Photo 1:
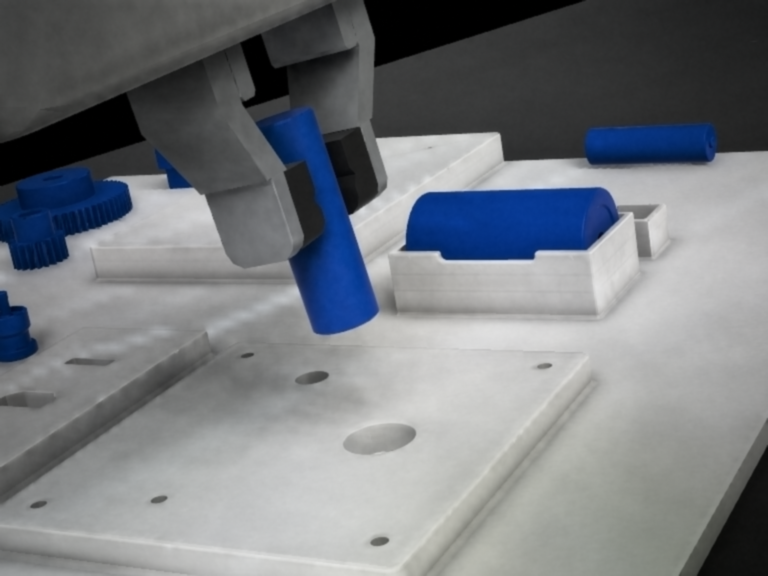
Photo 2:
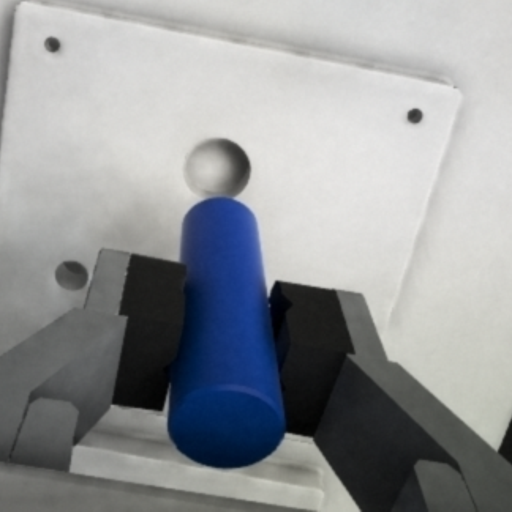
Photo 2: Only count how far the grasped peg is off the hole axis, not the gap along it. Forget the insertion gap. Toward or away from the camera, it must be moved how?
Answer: Toward the camera

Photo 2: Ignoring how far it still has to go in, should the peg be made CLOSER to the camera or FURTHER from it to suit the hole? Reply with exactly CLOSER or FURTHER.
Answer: CLOSER

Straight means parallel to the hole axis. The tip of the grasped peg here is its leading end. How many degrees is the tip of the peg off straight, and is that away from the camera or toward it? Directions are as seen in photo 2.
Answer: 9°, toward the camera

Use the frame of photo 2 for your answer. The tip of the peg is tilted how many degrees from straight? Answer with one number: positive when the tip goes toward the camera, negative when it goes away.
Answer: +9°

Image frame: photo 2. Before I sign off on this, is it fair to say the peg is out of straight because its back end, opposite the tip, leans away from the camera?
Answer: Yes
